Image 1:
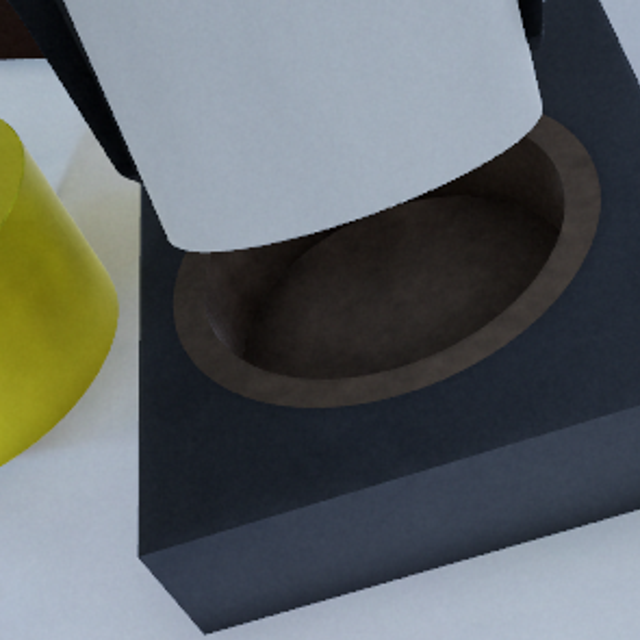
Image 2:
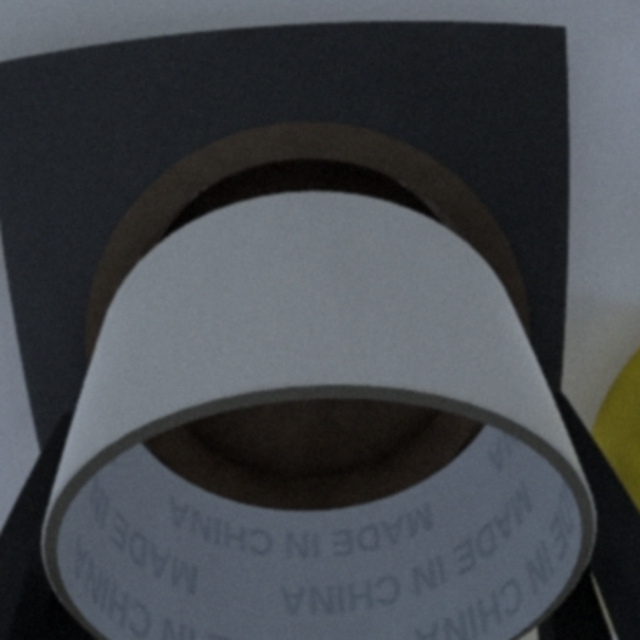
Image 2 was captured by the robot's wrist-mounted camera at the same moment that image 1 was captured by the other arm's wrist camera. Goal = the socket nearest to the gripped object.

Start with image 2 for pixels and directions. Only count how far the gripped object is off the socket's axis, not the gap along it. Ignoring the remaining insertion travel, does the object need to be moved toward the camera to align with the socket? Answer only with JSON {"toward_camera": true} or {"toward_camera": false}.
{"toward_camera": true}
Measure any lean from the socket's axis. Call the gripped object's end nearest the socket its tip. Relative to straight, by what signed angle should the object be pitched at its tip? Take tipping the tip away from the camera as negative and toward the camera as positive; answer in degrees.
-21.0°
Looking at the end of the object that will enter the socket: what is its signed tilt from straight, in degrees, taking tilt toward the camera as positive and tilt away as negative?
21.0°
